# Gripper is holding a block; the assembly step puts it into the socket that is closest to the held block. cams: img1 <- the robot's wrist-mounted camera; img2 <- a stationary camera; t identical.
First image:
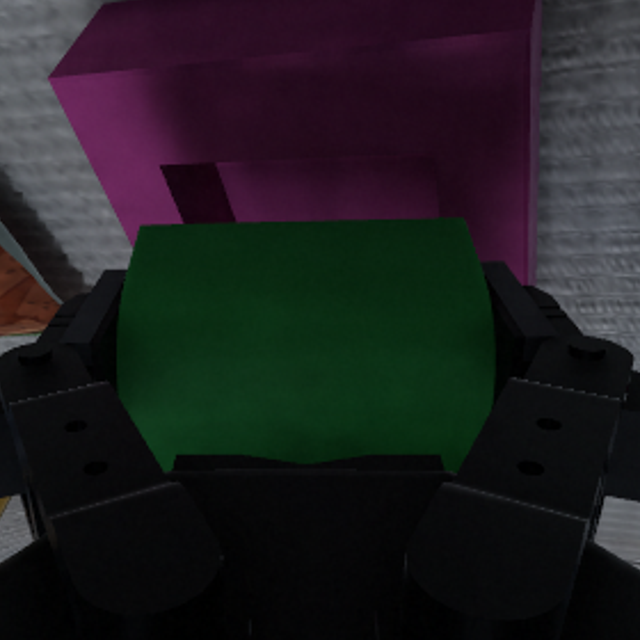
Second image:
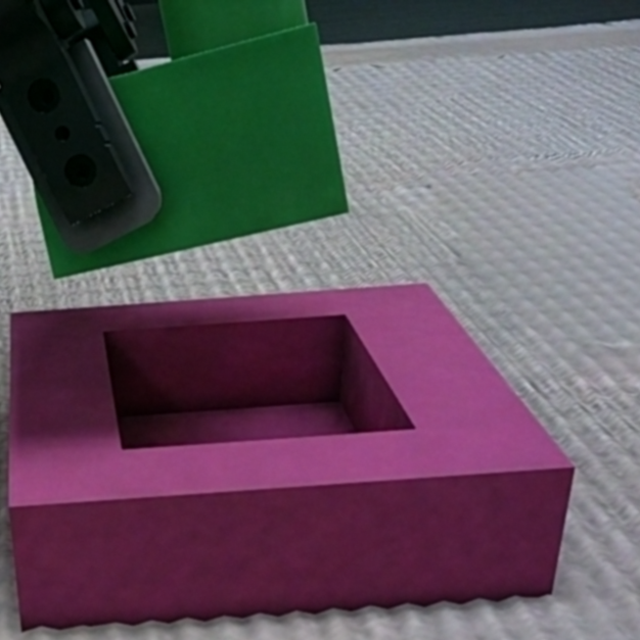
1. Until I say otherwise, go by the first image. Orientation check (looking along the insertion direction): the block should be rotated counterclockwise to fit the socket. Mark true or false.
True
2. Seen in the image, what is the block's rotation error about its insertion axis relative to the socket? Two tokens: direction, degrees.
clockwise 11
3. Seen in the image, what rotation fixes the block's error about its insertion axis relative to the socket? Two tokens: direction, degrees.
anticlockwise 11
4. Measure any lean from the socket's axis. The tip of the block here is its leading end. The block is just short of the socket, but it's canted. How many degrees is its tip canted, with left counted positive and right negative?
+12°
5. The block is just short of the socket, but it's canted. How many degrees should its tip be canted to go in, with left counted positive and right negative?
-12°
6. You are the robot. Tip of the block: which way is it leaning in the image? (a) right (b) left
b
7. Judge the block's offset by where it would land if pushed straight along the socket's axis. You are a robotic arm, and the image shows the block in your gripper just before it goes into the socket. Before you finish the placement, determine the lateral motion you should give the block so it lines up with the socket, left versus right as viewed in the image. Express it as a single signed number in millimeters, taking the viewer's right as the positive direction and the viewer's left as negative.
-2.9 mm
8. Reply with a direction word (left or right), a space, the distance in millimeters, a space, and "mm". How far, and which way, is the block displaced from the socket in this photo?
right 2.9 mm
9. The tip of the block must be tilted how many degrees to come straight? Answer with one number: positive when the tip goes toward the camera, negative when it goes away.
+16°
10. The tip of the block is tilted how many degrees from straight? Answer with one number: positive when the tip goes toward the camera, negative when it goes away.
-16°
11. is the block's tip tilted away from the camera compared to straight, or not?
yes
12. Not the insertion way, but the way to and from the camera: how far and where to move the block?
9.9 mm farther from the camera
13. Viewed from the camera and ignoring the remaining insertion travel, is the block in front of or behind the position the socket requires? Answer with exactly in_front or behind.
in_front
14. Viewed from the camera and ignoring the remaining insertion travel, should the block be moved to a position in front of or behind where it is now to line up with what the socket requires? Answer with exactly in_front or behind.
behind
